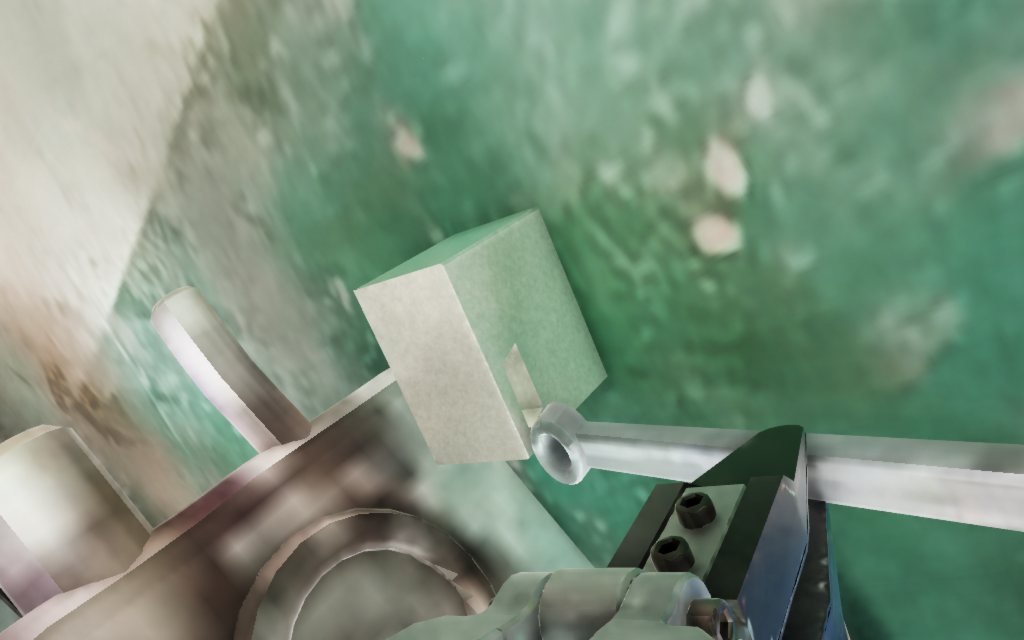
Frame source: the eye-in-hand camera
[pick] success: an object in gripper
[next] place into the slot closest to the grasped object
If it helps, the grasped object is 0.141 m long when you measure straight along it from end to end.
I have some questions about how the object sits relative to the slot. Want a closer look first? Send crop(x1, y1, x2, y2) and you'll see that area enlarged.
crop(440, 240, 840, 640)
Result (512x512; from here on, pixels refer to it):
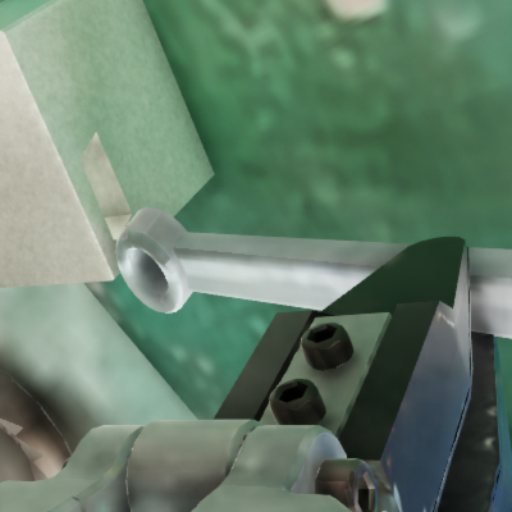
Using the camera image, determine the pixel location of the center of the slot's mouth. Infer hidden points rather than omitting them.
(105, 187)
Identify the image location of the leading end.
(127, 259)
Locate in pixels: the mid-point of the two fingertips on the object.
(458, 269)
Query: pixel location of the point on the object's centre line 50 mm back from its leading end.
(318, 281)
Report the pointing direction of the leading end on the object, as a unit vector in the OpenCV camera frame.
[-0.59, 0.06, 0.80]
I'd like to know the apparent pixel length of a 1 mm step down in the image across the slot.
4.9
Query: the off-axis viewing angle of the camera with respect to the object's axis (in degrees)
39°
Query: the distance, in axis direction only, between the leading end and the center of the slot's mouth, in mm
2 mm
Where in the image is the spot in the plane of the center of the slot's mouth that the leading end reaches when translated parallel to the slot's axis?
(119, 260)
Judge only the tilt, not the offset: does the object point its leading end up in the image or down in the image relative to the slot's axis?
up
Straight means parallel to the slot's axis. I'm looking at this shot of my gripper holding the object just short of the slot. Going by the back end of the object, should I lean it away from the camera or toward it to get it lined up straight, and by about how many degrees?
Away from the camera, 13°
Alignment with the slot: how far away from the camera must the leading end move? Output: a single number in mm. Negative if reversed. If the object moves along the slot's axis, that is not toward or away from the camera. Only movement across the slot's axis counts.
-2
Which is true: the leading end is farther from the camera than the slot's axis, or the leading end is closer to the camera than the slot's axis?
farther
